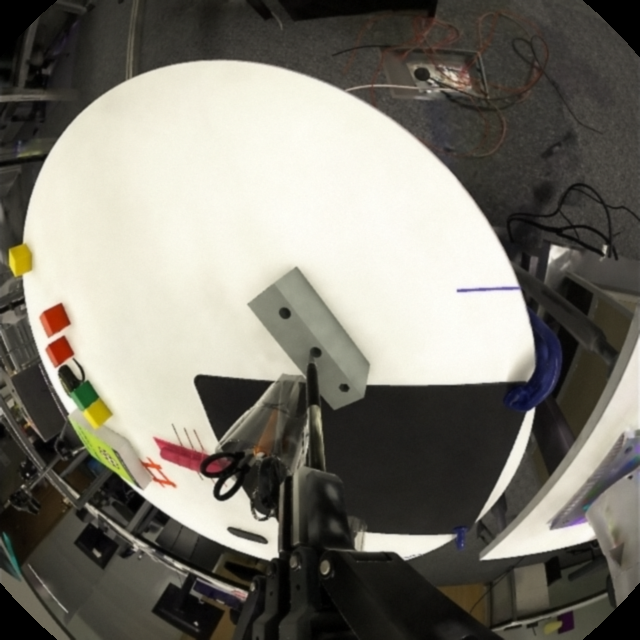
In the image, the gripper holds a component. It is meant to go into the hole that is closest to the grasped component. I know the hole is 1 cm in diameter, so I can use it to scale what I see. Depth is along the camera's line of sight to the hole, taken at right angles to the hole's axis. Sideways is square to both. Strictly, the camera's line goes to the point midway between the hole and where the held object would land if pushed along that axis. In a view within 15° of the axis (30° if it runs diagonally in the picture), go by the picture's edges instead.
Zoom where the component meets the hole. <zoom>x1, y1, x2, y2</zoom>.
<zoom>260, 300, 360, 400</zoom>
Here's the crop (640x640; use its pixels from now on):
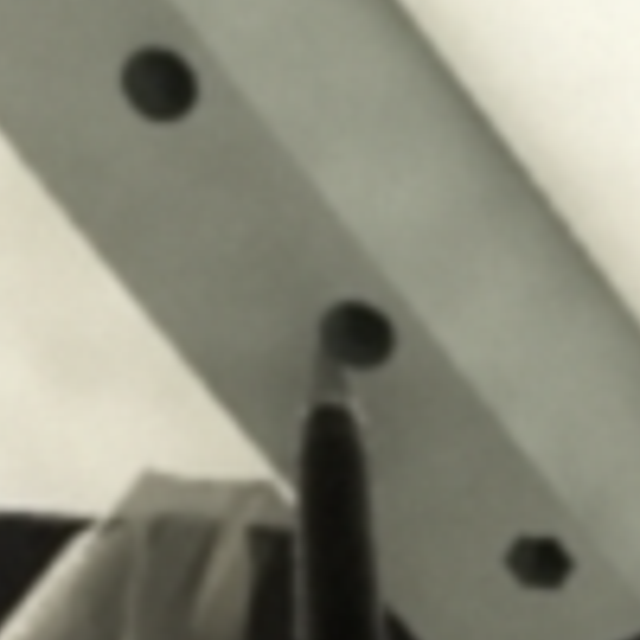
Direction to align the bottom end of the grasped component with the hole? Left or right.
right
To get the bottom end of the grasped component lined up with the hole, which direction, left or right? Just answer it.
right
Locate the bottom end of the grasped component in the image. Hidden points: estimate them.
(326, 342)
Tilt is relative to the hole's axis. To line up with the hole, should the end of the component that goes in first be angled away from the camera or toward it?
toward
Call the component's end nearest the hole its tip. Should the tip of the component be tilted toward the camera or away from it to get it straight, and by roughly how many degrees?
Toward the camera, 8°
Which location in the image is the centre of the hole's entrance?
(356, 335)
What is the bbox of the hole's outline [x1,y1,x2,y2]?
[319, 301, 395, 369]
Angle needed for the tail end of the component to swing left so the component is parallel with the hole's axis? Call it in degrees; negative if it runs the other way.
15
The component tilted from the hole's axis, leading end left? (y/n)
yes
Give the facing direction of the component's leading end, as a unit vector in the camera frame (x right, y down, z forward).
[-0.05, -0.40, 0.91]
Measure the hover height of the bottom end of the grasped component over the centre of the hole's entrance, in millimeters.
3 mm
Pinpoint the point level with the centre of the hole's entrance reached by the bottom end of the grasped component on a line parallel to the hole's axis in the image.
(332, 332)
